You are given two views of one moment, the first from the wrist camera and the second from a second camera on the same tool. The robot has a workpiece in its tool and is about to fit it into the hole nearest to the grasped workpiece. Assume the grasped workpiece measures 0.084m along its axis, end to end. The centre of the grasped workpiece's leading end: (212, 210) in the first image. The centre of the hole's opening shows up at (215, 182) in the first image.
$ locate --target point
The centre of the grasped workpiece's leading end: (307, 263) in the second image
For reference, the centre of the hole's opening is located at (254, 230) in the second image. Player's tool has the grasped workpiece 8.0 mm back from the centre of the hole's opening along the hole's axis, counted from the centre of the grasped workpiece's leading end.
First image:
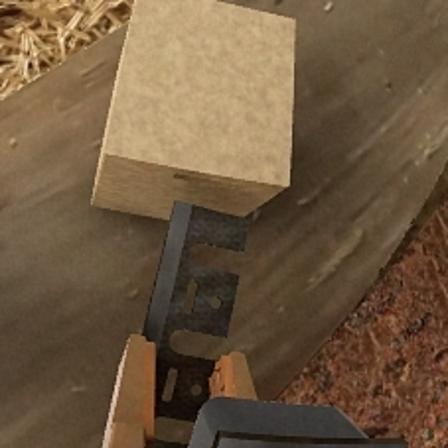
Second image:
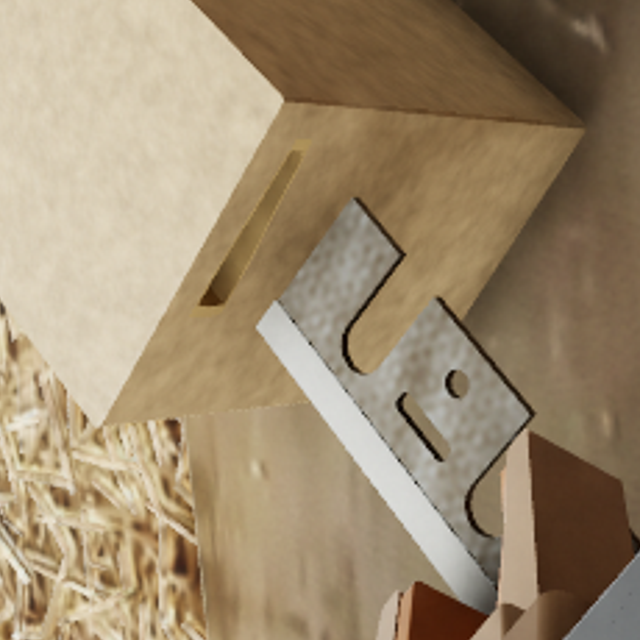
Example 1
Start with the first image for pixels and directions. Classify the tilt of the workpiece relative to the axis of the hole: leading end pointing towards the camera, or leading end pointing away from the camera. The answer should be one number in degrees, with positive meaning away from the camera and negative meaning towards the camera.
-0.7
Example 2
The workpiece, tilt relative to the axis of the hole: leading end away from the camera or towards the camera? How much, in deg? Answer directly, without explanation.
0.7° towards
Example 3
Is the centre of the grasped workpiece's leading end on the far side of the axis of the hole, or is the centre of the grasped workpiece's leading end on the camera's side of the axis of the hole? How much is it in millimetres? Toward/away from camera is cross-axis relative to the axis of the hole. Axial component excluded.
3.5 mm to the far side
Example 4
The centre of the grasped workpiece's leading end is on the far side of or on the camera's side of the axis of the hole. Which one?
Far side
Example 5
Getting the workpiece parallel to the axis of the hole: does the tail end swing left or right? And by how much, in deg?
5.4° right
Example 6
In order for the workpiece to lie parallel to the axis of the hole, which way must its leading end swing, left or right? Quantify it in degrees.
5.4° left
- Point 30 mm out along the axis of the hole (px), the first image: (204, 277)
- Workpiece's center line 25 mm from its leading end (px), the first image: (195, 287)
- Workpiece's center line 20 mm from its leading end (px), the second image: (393, 372)
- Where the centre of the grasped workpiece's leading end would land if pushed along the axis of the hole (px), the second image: (274, 226)
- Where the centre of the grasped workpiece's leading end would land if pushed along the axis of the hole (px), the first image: (215, 186)
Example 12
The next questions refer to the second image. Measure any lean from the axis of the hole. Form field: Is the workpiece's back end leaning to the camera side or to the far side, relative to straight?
The back end leans 4.3° to the far side.
